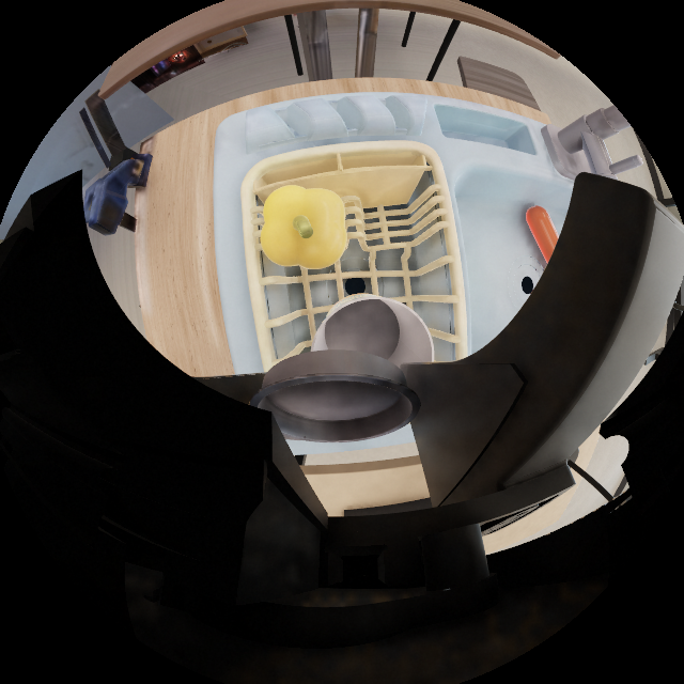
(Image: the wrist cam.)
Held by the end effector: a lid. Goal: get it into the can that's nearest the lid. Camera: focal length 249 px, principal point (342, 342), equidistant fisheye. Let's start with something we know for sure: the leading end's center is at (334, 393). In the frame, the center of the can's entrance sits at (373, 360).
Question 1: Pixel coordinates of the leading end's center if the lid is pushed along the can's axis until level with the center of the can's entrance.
(335, 375)
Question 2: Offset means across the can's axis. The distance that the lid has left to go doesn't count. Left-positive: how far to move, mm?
-19 mm
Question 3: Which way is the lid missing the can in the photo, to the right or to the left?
It's missing it to the left.
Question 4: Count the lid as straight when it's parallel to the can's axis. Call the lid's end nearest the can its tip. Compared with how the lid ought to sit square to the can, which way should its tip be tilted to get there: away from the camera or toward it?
Away from the camera
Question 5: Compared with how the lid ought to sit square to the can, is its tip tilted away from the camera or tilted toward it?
Toward it
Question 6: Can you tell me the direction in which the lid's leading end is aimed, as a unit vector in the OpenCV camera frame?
[-0.03, -0.77, 0.63]
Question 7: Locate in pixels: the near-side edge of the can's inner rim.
(365, 299)
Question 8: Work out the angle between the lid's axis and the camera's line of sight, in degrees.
62.3
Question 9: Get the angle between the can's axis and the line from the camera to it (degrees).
17.8
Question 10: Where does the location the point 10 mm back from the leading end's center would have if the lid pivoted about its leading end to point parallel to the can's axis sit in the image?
(333, 403)
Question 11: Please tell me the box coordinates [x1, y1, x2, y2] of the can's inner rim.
[312, 299, 431, 415]
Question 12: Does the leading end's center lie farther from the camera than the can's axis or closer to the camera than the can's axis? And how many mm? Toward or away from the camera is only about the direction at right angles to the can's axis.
5 mm farther
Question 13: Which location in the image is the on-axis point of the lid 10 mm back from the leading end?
(334, 415)
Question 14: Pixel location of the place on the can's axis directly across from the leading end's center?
(380, 375)
